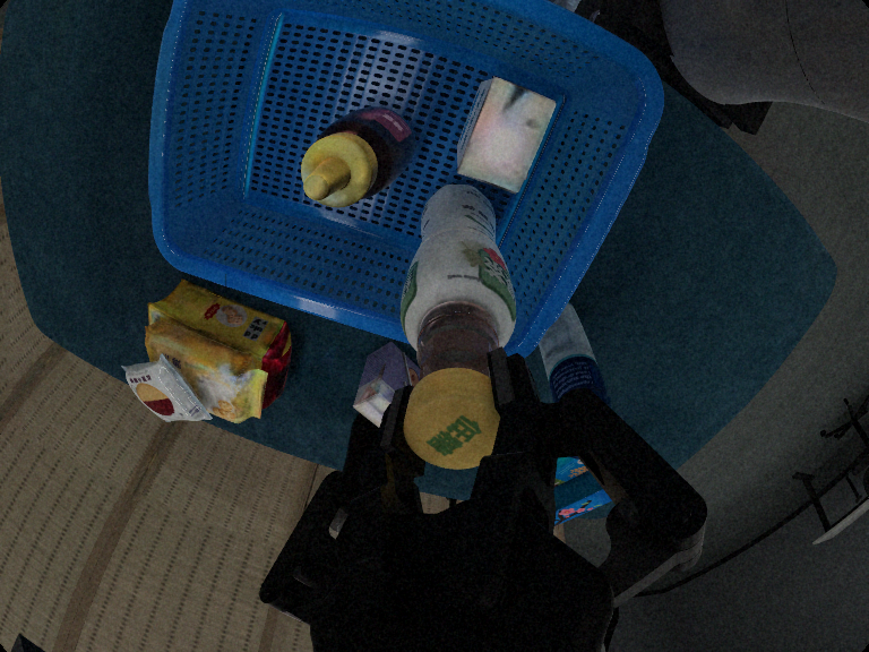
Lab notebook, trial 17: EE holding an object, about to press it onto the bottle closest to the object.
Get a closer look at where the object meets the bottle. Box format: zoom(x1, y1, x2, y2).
zoom(390, 310, 550, 470)
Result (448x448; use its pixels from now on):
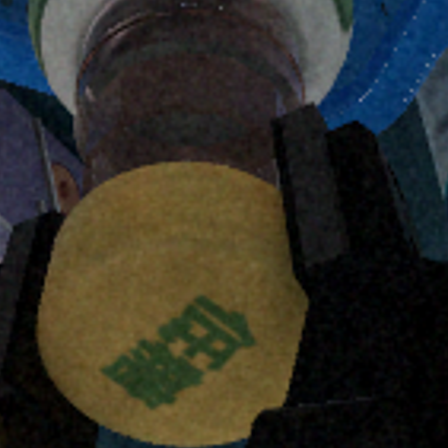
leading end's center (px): [188, 276]
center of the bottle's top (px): [188, 187]
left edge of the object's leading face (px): [52, 270]
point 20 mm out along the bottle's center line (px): [187, 282]
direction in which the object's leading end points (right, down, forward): [0.10, -0.43, 0.90]
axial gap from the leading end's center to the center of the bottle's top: 18.4 mm
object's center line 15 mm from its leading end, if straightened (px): [187, 358]
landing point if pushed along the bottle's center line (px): [189, 190]
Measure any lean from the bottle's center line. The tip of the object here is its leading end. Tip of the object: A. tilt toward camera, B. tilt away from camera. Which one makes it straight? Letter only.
A
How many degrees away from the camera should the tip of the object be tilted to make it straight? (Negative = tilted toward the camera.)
-10.4°
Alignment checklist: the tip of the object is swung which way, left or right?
right
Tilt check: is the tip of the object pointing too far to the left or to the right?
right
